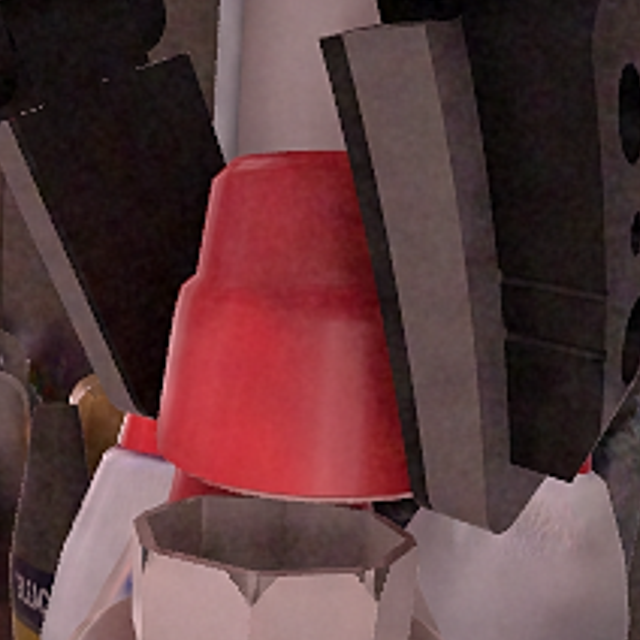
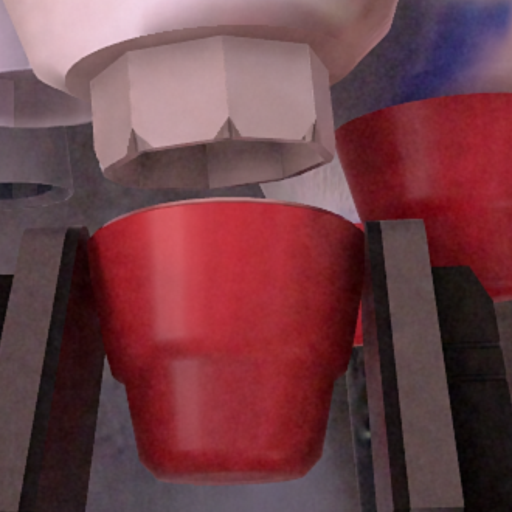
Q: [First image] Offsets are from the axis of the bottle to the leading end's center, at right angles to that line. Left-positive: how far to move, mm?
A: 5 mm
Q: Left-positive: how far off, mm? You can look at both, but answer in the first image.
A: -5 mm
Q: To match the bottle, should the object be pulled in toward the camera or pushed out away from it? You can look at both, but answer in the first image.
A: Pulled in
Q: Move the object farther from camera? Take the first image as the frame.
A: No
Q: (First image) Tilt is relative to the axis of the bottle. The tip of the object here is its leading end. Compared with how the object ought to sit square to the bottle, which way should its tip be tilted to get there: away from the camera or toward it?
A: Toward it
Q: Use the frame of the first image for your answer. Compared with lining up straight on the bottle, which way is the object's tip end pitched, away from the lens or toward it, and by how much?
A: Away from the lens, 9.8°
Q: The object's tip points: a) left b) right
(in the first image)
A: b
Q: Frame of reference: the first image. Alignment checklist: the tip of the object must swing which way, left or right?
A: left
